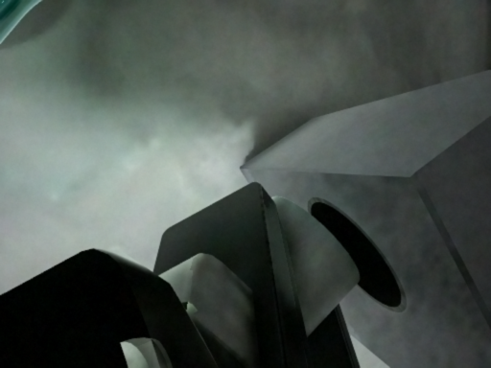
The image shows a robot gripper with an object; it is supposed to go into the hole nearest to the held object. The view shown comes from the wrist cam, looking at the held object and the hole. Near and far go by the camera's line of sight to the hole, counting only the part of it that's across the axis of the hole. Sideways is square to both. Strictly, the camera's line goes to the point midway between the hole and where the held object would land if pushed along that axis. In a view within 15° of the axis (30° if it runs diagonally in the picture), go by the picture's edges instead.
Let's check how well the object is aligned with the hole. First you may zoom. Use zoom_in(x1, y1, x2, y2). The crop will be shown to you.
zoom_in(220, 98, 490, 368)
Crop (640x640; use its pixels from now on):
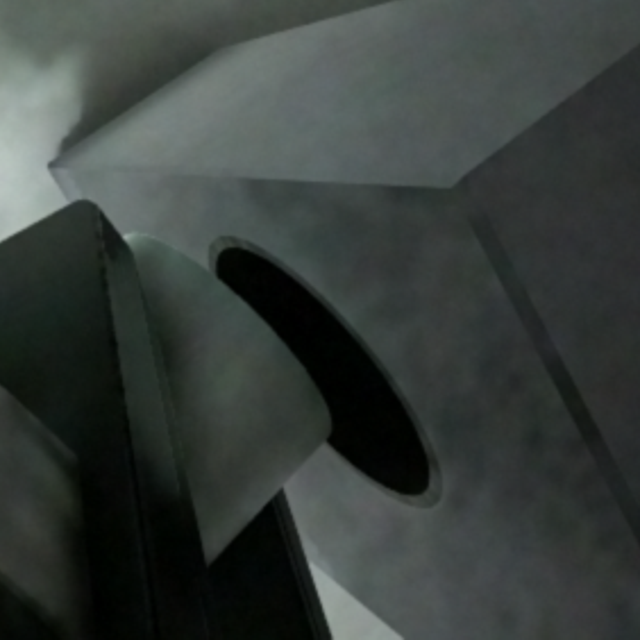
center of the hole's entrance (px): (312, 369)
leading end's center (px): (221, 334)
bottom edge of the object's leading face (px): (326, 437)
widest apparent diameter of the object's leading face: 285 px
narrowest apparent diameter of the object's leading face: 72 px
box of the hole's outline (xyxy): [216, 247, 430, 496]
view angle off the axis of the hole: 72.6°
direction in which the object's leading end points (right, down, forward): [0.72, -0.65, 0.23]
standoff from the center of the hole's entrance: 4 mm
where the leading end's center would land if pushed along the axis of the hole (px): (261, 304)
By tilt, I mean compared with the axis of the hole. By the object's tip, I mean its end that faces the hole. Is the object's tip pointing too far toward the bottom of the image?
No
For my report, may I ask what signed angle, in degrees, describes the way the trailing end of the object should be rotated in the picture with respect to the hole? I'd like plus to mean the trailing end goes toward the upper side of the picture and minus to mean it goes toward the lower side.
+8.2°
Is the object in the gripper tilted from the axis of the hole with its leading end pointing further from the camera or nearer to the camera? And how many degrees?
further, 0.3°
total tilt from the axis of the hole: 8.2°
